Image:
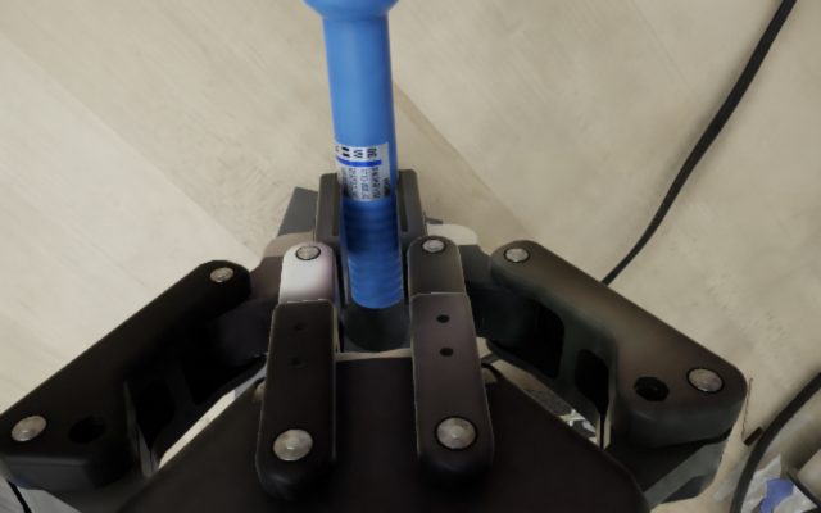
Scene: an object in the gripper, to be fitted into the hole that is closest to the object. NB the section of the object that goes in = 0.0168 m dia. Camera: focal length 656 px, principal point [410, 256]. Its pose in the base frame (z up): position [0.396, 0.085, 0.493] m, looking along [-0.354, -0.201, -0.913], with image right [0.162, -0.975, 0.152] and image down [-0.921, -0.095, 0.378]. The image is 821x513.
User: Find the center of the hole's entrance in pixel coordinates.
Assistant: [376, 323]
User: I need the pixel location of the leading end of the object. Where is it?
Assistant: [378, 292]
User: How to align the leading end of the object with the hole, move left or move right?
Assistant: right
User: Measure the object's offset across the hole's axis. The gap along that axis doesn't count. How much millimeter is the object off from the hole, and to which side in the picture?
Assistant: 2 mm to the left
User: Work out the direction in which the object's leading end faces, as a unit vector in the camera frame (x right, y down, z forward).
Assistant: [0.04, 0.83, 0.56]
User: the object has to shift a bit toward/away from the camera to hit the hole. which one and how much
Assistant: toward, 8 mm
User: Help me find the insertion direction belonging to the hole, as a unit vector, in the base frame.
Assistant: [-0.92, 0.00, -0.40]
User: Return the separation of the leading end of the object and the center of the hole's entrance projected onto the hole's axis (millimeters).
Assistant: 6 mm
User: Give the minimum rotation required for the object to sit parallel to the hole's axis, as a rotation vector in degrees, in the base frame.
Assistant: [5, -12, -12]
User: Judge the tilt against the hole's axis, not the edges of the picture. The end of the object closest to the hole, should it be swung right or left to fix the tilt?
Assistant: It should be swung left.
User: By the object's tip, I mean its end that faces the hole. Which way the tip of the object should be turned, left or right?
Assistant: It should be turned to the left.
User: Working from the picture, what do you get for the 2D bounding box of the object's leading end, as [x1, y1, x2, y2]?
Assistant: [351, 276, 404, 309]
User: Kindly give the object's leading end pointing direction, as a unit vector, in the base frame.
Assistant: [-0.95, -0.23, -0.19]
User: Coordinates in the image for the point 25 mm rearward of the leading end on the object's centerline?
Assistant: [372, 224]
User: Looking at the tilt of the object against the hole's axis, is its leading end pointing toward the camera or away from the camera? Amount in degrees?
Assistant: toward, 9°
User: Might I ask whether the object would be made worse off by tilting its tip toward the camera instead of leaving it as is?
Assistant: Yes
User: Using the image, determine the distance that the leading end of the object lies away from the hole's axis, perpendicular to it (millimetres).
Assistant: 8 mm
